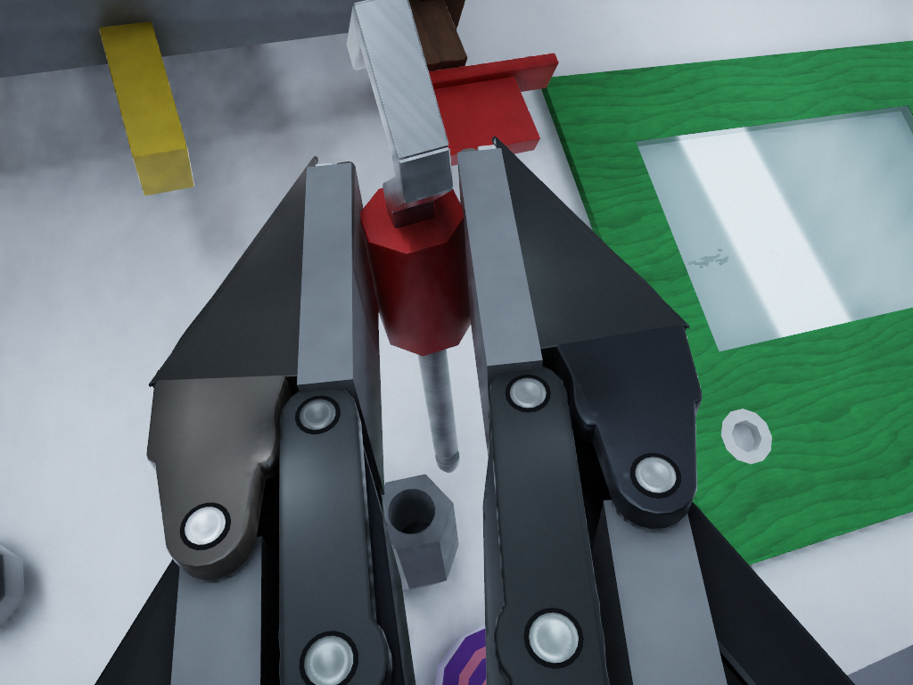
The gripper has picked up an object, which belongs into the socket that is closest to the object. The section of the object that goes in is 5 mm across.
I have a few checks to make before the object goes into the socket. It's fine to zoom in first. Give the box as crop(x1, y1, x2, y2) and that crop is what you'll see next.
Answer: crop(360, 350, 560, 550)
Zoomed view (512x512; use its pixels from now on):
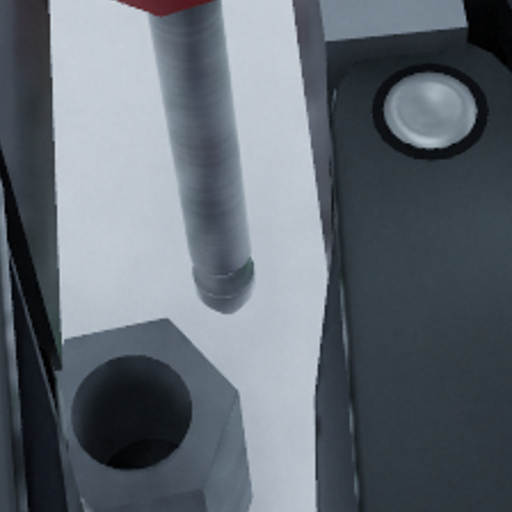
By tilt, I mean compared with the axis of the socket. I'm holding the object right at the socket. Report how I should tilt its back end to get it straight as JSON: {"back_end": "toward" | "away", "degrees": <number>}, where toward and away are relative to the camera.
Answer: {"back_end": "toward", "degrees": 4}
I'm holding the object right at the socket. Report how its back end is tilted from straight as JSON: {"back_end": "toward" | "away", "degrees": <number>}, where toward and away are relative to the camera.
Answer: {"back_end": "away", "degrees": 4}
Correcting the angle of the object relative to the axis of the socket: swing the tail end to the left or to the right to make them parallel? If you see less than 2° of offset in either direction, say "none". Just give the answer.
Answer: none
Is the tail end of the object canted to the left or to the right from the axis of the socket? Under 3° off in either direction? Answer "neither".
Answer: neither
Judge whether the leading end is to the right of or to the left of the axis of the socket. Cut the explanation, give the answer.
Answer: Right
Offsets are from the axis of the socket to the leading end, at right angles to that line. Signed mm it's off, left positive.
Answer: -9.7 mm
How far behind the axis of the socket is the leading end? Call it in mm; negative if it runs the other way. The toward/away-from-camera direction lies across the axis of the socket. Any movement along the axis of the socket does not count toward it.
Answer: 3.1
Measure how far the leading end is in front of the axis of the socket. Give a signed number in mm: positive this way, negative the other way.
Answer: -3.1
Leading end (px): (228, 304)
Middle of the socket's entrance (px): (131, 411)
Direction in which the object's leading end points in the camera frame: [0.06, 0.61, 0.79]
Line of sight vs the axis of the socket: 22°
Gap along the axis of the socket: 11.0 mm
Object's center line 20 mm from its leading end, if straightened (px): (213, 192)
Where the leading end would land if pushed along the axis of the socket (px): (235, 356)
